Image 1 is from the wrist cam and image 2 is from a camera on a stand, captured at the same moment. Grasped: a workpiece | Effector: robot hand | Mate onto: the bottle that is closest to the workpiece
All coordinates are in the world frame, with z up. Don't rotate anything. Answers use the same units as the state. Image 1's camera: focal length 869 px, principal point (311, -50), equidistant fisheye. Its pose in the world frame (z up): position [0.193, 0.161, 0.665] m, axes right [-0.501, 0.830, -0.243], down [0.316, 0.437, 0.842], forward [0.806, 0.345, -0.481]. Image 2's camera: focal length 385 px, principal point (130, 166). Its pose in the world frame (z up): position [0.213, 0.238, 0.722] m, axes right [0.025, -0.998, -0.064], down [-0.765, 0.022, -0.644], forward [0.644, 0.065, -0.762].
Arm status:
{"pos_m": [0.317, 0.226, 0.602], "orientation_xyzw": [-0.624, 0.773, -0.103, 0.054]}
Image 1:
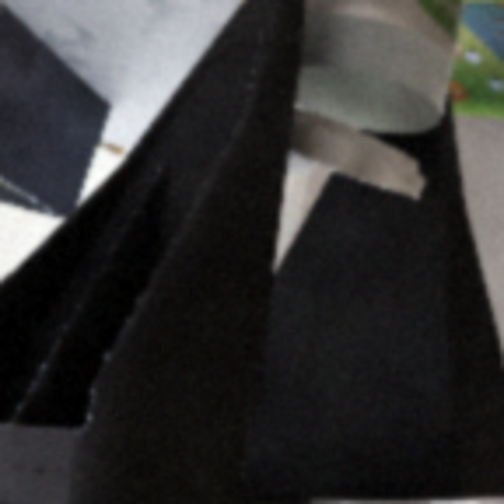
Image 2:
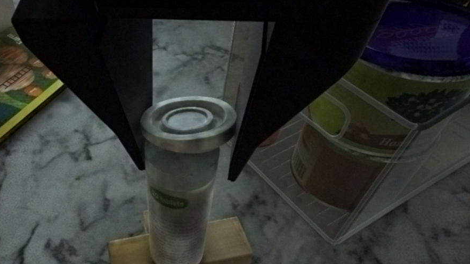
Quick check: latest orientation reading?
[-0.624, 0.773, -0.103, 0.054]
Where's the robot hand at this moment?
[0.317, 0.226, 0.602]
